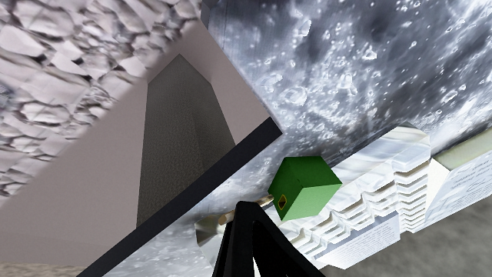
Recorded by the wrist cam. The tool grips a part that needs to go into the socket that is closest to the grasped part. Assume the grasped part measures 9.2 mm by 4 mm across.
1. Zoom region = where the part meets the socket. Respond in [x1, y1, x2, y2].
[220, 150, 320, 250]
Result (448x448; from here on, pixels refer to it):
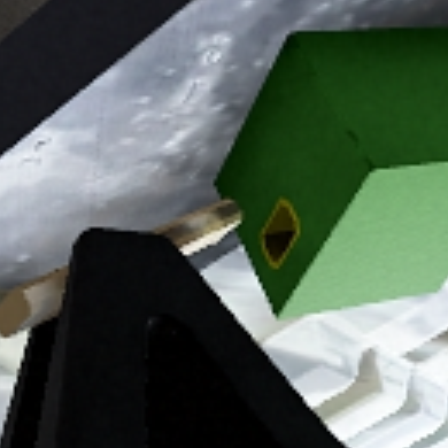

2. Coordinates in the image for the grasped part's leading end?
[222, 219]

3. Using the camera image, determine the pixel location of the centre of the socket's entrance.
[279, 233]

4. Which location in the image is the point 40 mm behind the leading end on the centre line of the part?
[33, 303]

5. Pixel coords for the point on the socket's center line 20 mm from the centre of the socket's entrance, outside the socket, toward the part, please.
[175, 248]

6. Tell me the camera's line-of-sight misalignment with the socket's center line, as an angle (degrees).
59 deg

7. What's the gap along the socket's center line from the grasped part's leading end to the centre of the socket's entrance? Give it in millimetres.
13.6 mm

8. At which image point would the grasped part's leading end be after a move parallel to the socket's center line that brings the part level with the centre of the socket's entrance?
[293, 211]

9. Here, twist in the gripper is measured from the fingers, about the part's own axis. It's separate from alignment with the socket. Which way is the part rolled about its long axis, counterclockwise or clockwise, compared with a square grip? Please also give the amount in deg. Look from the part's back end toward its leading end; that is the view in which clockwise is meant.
Hard to tell from this view: probably between 23 deg clockwise and 5 deg counterclockwise. A closer look or another angle would help.

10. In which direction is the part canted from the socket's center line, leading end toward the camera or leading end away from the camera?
away

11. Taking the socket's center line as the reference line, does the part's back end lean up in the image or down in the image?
down

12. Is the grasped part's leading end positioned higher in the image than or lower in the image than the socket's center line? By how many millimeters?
higher, 3.4 mm

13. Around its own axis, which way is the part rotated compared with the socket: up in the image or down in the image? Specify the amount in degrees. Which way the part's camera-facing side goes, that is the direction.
Hard to tell from this view: somewhere between 5 deg up and 23 deg down. A closer look or another angle would help.

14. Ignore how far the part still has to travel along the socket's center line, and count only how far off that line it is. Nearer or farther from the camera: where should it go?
farther

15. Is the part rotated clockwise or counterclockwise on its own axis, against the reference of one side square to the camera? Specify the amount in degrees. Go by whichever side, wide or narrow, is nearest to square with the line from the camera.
Can't tell exactly from this view: probably between 9 deg clockwise and 19 deg counterclockwise. I'd look again from closer, or from another side.
